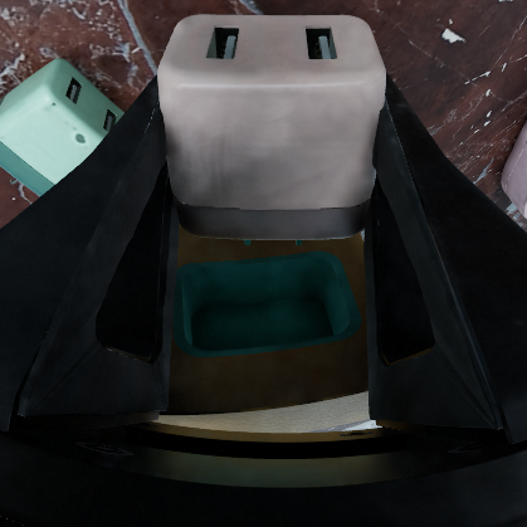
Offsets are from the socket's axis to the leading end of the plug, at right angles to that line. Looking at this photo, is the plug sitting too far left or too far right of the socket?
It's sitting too far right.
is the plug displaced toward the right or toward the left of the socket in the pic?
toward the right
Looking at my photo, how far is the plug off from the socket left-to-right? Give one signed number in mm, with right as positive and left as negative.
+2.1 mm
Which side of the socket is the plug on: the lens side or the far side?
the far side
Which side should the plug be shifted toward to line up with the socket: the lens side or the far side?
the lens side
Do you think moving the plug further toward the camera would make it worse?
No
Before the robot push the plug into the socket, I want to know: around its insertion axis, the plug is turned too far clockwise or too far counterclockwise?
Too far clockwise
